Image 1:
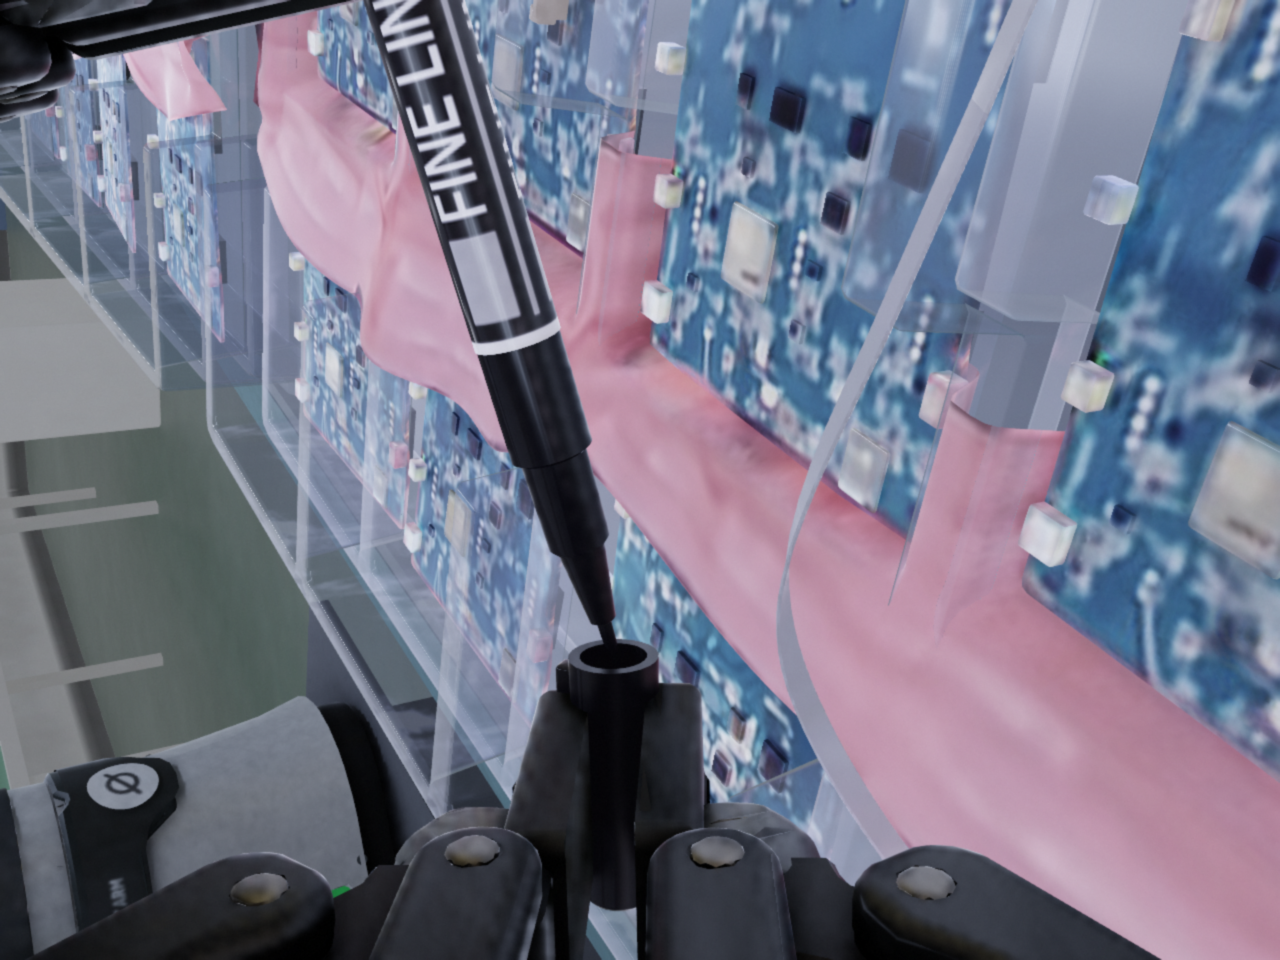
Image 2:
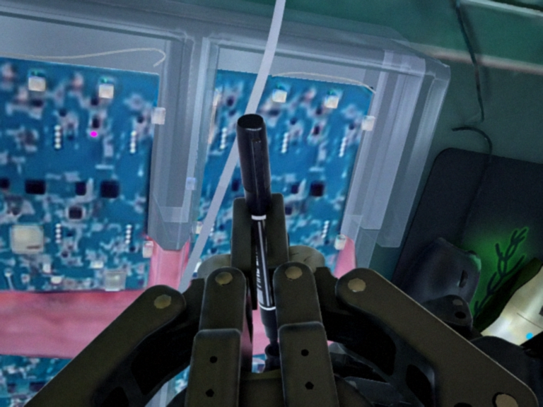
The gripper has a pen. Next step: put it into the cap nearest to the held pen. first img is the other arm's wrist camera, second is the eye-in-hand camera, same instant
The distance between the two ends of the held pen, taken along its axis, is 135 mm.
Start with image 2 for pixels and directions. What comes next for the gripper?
Tilt the pen's back end 14 degrees further from the camera, pivoting on its leading end. Then guide it straight in.
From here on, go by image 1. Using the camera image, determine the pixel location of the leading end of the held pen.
(612, 650)
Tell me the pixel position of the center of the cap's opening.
(613, 656)
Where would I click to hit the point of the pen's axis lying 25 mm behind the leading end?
(555, 462)
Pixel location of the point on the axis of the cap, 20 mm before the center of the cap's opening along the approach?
(608, 497)
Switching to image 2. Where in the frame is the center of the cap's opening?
(275, 350)
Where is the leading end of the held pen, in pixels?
(274, 349)
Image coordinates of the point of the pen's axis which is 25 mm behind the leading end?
(271, 320)
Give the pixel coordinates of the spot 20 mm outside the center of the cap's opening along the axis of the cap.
(272, 319)
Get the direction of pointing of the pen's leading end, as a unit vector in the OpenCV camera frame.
[0.06, 0.73, 0.68]
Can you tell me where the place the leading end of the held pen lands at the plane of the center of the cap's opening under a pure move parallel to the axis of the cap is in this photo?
(274, 350)
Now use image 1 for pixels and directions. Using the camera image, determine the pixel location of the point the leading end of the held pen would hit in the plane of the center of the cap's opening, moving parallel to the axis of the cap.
(612, 655)
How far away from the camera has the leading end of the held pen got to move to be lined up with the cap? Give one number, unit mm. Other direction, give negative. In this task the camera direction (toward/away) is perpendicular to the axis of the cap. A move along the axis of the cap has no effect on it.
0
